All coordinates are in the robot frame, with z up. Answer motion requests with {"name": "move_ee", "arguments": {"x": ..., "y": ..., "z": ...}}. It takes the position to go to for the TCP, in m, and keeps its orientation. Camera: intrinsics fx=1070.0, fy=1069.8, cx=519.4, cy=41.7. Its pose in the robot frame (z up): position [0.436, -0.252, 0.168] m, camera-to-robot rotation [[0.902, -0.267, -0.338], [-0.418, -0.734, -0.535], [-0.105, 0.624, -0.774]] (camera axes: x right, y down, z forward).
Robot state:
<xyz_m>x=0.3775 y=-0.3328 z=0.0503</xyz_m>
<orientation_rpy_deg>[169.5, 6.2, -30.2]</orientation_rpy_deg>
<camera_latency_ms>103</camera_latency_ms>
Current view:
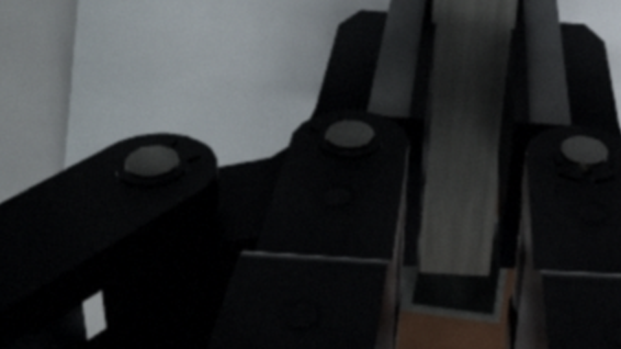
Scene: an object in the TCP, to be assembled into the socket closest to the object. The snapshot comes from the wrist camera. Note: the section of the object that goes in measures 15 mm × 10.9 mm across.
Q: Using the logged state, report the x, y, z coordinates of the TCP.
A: x=0.3775 y=-0.3328 z=0.0503

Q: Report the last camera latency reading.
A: 103 ms

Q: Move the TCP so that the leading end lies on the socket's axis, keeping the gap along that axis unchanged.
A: {"name": "move_ee", "arguments": {"x": 0.3776, "y": -0.3329, "z": 0.0501}}
